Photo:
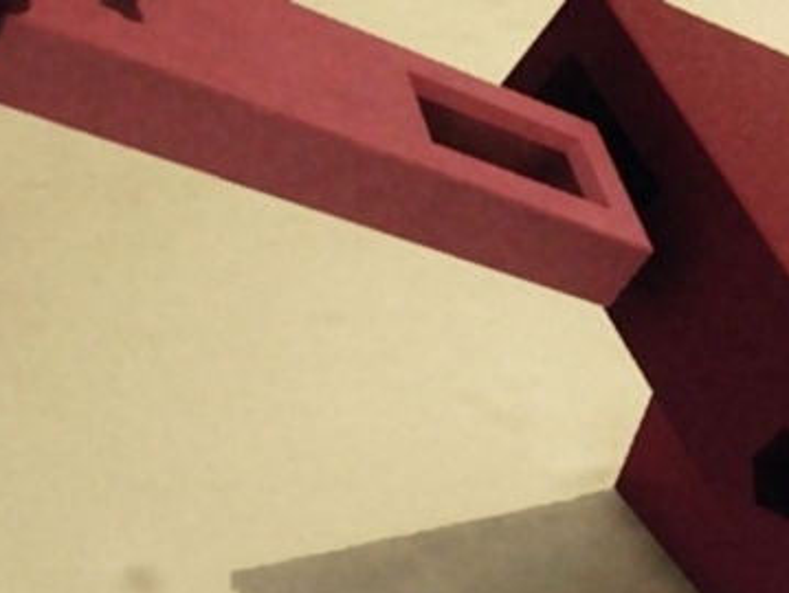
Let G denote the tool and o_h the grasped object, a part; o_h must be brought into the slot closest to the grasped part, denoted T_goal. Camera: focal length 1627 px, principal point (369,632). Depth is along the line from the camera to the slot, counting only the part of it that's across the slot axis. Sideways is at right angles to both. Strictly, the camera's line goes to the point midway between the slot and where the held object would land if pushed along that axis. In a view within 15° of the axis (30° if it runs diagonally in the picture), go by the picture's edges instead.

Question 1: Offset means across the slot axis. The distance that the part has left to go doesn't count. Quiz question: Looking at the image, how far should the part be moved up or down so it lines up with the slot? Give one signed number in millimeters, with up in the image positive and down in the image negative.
+5.7 mm

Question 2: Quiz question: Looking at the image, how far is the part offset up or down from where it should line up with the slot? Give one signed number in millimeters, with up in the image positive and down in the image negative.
-5.7 mm

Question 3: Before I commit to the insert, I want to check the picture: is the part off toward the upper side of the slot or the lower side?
It's off toward the lower side in the picture.

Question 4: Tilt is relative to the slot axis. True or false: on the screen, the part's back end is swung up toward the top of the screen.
True

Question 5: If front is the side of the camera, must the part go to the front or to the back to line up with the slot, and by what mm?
To the back, 8.1 mm.

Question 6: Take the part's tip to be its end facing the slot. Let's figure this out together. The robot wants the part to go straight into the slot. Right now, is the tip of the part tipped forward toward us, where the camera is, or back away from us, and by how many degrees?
Forward toward us, 13 degrees.
